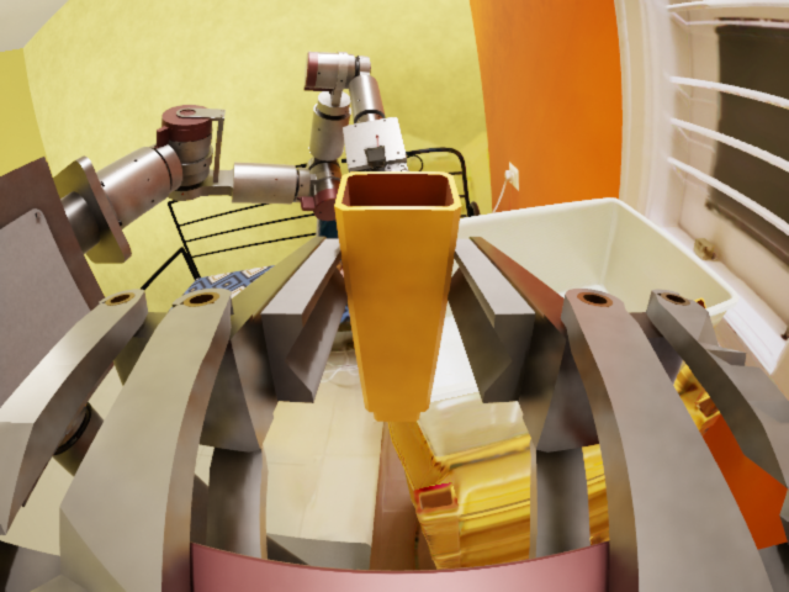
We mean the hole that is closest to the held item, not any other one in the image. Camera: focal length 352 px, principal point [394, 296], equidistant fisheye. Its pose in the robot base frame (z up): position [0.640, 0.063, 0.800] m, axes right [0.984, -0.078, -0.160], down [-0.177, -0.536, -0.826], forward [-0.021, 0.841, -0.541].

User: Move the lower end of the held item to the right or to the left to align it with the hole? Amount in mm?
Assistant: Right, 13 mm
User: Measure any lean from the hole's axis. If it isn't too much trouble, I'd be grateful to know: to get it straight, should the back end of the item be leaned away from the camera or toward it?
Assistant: Away
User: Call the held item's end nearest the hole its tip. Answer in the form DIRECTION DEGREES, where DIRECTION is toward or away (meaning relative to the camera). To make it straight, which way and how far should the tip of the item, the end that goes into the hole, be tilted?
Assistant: toward 14.9
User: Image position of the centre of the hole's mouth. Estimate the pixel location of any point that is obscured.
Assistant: [435, 498]
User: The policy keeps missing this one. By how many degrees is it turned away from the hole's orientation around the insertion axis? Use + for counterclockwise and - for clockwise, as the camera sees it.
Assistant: -5.7°
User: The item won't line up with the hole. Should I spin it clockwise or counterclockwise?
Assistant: Spin it 5.7° counterclockwise.
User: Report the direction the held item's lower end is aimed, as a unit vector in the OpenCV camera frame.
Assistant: [0.00, 0.68, 0.73]
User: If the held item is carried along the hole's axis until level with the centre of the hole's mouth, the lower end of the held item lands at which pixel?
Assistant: [419, 494]
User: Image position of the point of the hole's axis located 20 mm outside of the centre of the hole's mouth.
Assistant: [434, 489]
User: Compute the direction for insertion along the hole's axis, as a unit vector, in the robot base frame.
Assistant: [0.00, 0.00, -1.00]
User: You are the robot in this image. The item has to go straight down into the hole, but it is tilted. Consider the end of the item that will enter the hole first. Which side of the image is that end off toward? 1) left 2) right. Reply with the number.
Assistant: 1
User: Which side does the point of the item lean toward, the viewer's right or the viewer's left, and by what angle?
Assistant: The viewer's left, 6.8°
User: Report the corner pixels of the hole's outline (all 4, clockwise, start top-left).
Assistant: [418, 492], [450, 487], [453, 504], [421, 510]
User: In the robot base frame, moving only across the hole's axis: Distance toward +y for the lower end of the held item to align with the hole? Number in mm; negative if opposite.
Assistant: -6
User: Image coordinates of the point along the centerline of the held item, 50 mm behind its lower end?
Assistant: [397, 364]
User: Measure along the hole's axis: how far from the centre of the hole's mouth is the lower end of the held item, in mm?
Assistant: Hard to tell at this size: about 113 to 145 mm. A closer look would settle it.
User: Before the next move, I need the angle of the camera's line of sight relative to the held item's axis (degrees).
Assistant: 24.7 deg
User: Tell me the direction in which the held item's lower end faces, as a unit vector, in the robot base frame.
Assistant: [-0.13, 0.25, -0.96]
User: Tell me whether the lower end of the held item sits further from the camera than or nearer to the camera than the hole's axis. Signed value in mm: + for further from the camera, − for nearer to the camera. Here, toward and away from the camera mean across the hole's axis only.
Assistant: 7
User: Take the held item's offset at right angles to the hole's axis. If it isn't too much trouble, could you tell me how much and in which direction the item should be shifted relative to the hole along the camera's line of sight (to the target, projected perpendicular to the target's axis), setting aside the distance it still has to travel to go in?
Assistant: 7 mm toward the camera
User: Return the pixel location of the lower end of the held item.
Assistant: [396, 409]
